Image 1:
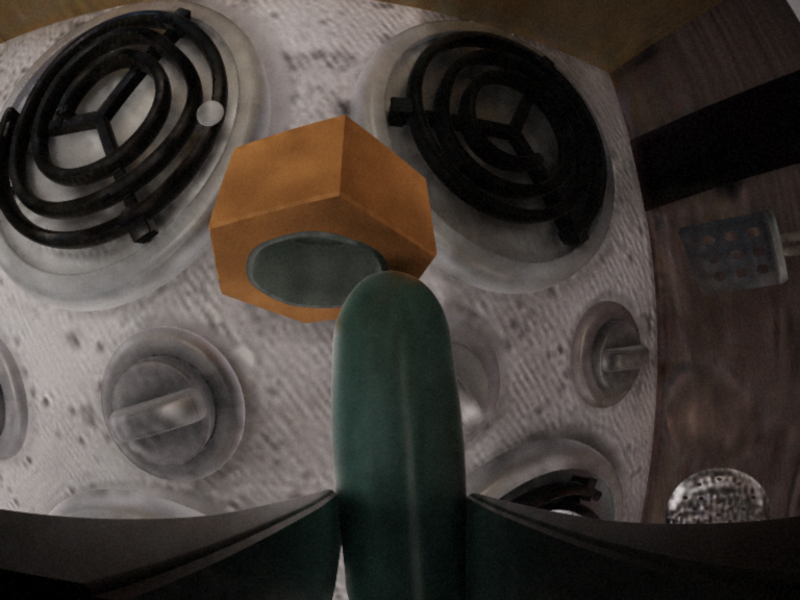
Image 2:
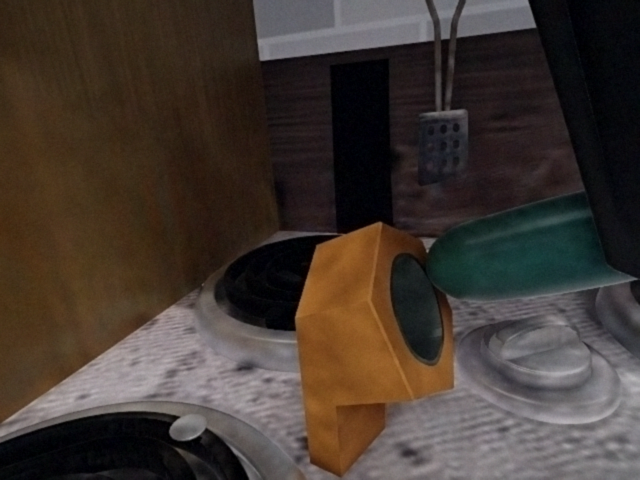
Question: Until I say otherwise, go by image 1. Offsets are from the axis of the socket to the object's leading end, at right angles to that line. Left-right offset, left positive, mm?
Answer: -15 mm

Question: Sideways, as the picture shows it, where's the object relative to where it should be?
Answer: Too far right

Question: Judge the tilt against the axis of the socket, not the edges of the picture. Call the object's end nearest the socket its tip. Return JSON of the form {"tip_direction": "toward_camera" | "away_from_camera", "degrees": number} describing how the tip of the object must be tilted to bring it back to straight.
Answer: {"tip_direction": "away_from_camera", "degrees": 3}

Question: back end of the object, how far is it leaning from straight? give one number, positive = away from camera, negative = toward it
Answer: +3°

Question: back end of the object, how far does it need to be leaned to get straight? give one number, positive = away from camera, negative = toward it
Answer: -3°
